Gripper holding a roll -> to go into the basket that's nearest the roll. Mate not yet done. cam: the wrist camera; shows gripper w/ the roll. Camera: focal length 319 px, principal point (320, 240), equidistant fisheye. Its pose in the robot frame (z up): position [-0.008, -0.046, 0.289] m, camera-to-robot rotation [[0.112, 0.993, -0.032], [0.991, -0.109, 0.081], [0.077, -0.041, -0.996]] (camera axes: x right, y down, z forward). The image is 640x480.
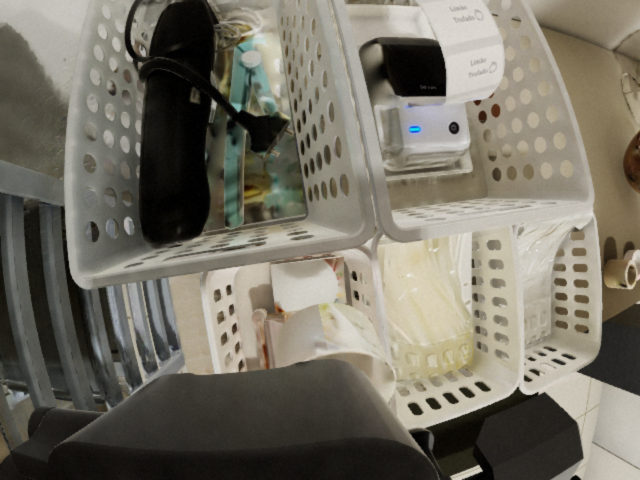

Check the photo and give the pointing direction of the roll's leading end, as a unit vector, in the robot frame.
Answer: [-0.39, -0.01, -0.92]
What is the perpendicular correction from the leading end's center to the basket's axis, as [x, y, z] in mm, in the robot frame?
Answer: [20.1, -17.6, 0.0]
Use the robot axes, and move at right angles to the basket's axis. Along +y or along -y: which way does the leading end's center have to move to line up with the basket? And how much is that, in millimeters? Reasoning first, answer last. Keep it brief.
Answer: Move right ≈ -18.4 mm, along [-0.04, 1.00, 0.00]
Move farther from the camera ≈ 19.3 mm, along [1.00, 0.04, 0.00]
y: -18.4 × 1.0 + 19.3 × 0.04 = -17.6 mm
Answer: -y, 17.6 mm
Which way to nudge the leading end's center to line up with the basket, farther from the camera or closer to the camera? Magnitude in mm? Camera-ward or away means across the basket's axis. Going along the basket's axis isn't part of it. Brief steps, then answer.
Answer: Leading end at (326, 344), basket at (300, 364)
Gap along the axis ≈ 25.9 mm
Pushed straight in, it lands at (322, 334)
Its miss has a component of 26.6 px closer to the camera
Scale that way ≈ 1.38 px/mm
Offset = 26.6 / 1.38 = 19.3 mm
Answer: Farther, 19.3 mm
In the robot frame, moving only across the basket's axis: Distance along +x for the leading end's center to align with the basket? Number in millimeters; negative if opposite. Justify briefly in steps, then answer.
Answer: Move right ≈ -18.4 mm, along [-0.04, 1.00, 0.00]
Move farther from the camera ≈ 19.3 mm, along [1.00, 0.04, 0.00]
x: -18.4 × -0.04 + 19.3 × 1.0 = 20.0 mm
Answer: +20.0
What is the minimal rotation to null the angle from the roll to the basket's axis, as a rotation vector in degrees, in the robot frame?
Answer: [0, -23, 0]
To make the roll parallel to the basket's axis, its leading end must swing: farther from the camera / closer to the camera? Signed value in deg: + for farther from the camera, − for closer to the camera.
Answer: +23
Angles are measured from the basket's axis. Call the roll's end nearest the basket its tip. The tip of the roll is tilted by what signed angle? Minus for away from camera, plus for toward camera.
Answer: +23°
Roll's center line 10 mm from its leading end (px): (328, 355)
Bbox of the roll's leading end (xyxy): [275, 302, 374, 379]
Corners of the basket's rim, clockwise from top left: (202, 263), (371, 244), (387, 440), (239, 458)
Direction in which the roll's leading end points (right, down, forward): [-0.12, -0.35, 0.93]
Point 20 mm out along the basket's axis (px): (300, 375)
